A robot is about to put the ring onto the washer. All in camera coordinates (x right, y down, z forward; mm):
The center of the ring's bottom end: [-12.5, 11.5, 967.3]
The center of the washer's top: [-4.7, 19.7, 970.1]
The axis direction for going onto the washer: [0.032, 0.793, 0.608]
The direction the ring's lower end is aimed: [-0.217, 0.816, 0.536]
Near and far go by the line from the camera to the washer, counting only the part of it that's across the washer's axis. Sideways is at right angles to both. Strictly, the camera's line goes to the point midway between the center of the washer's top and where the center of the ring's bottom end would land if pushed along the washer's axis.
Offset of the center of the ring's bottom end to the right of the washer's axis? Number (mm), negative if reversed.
-7
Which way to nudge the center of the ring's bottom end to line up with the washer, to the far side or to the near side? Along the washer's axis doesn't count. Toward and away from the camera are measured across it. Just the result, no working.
near side
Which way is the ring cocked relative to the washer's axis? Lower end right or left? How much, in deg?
left, 15°
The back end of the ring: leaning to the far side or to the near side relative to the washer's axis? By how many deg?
far side, 4°
